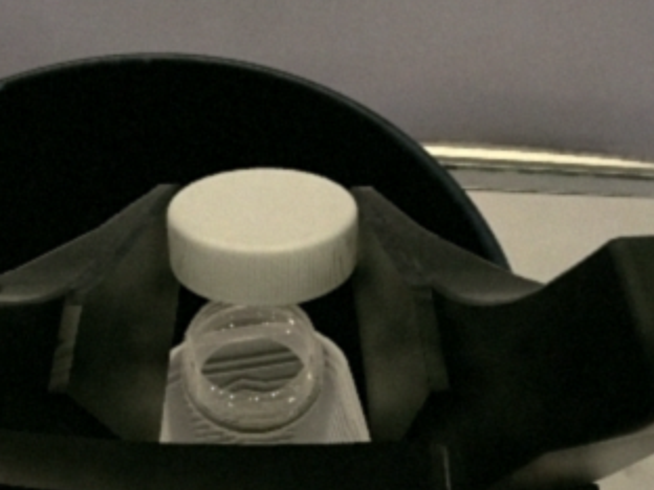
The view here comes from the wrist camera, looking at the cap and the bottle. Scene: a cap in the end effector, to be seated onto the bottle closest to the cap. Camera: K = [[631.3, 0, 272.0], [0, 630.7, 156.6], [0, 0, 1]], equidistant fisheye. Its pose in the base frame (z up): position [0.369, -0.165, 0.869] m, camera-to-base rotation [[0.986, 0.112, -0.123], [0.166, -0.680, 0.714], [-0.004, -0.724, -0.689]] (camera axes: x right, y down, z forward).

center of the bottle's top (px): [250, 341]
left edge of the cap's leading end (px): [170, 257]
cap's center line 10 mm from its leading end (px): [262, 213]
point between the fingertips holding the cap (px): [263, 178]
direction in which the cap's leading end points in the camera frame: [0.01, 0.93, 0.36]
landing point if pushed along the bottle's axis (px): [265, 346]
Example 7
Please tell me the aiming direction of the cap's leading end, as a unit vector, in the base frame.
[0.07, -0.38, -0.92]
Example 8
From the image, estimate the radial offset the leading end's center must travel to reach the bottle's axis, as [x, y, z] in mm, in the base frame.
[-4.3, 1.0, 0.0]
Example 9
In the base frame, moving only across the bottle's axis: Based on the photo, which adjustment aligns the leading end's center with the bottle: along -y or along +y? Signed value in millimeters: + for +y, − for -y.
1
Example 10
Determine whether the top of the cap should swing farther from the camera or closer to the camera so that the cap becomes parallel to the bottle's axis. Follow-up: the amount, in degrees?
closer, 23°
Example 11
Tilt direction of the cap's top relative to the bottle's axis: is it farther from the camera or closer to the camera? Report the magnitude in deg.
farther, 23°
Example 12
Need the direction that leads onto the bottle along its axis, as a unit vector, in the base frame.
[0.00, 0.00, -1.00]
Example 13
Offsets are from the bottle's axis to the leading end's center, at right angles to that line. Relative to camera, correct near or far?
Far
